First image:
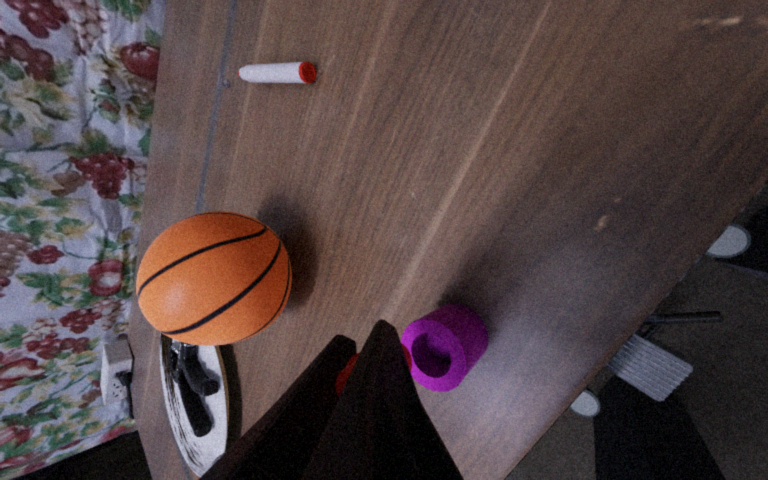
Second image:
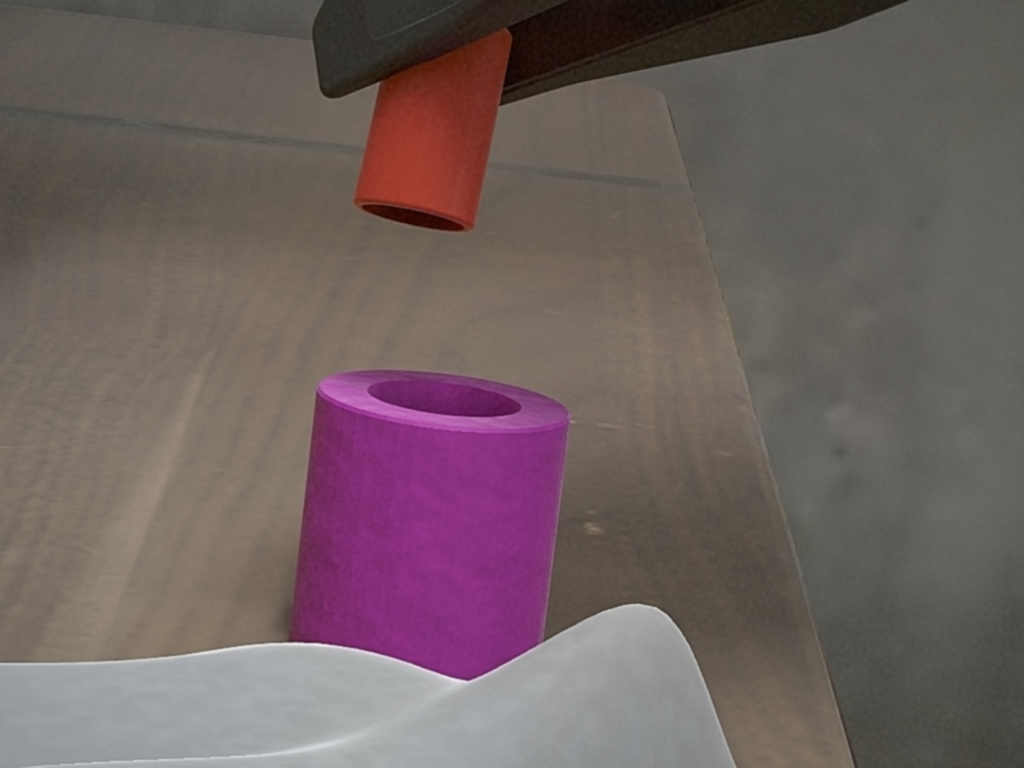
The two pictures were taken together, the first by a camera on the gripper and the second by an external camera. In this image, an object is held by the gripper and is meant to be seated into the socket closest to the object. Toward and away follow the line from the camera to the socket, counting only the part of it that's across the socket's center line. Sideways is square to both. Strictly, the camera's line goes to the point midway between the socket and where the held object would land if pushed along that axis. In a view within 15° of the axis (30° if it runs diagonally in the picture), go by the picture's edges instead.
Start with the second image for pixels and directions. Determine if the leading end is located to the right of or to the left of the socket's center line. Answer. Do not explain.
Left
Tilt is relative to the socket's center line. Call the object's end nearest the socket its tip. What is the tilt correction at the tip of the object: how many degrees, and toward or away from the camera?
17° away from the camera
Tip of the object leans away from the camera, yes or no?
No
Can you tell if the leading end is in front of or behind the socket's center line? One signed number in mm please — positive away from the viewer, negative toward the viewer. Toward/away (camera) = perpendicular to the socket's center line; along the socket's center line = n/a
+2.2
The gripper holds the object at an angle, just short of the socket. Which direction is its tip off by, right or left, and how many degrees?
Left, 5 degrees
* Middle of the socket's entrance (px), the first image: (430, 355)
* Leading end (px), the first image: (393, 360)
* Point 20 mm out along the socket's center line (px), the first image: (410, 371)
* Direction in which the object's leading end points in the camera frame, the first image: [0.38, 0.18, 0.91]
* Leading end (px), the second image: (413, 217)
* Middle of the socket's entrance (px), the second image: (444, 398)
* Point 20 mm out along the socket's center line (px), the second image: (460, 265)
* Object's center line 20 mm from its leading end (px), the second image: (441, 85)
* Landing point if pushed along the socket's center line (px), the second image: (393, 389)
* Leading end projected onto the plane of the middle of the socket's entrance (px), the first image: (420, 342)
